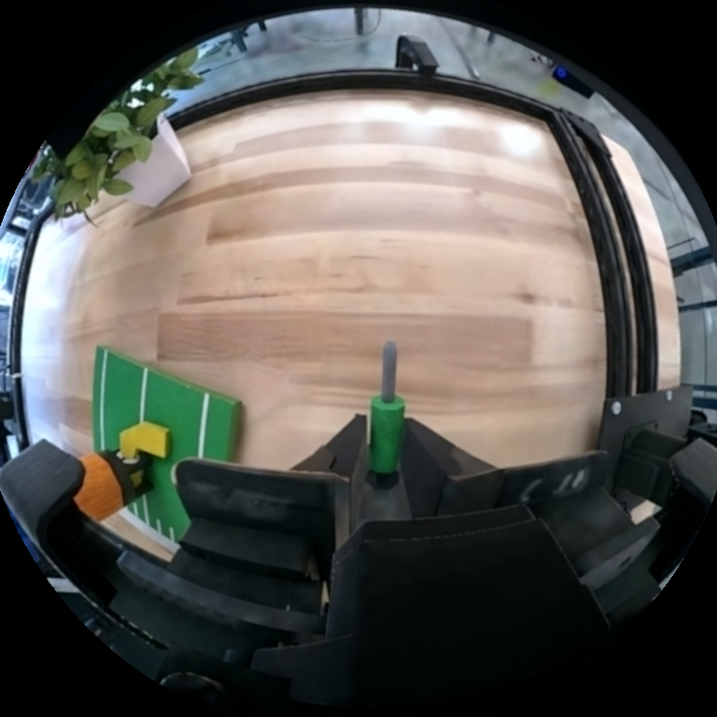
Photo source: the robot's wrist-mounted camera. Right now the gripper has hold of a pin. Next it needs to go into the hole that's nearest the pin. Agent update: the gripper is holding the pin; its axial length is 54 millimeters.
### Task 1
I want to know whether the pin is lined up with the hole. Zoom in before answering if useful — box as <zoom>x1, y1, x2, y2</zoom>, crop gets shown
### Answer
<zoom>300, 360, 460, 520</zoom>
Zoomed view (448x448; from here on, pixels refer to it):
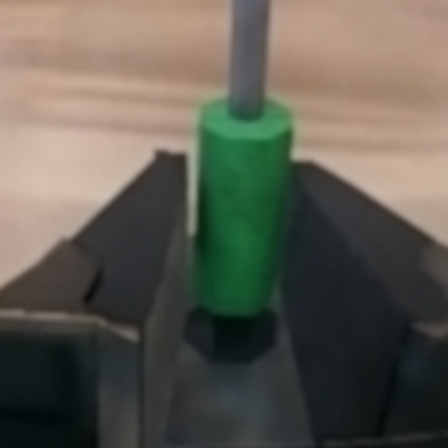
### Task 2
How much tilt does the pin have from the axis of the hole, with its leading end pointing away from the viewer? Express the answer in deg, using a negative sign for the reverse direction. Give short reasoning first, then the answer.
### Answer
Leading end at (234, 288)
30 mm back along its center line: (245, 119)
If it were straight, that would be at (242, 132)
The difference has a component of 15.2 px away from the viewer
At about 4.25 px/mm, that's 15.2 / 4.25 = 3.6 mm
Its tail end leans asin(3.6 / 30) = 7° that way, so its leading end points toward the viewer
Answer: -7
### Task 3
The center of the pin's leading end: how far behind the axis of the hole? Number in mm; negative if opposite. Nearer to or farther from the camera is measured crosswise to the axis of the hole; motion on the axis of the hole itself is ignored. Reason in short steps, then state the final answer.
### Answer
Leading end at (234, 288), hole at (232, 328)
Gap along the axis ≈ 6.4 mm
Pushed straight in, it lands at (233, 315)
Its miss has a component of 12.9 px away from the viewer
Scale that way ≈ 4.67 px/mm
Offset = 12.9 / 4.67 = 2.8 mm
Answer: 2.8
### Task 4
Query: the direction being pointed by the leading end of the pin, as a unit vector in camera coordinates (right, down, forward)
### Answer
[-0.01, 0.95, 0.30]
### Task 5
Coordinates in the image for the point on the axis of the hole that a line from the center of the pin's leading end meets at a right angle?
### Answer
(233, 301)
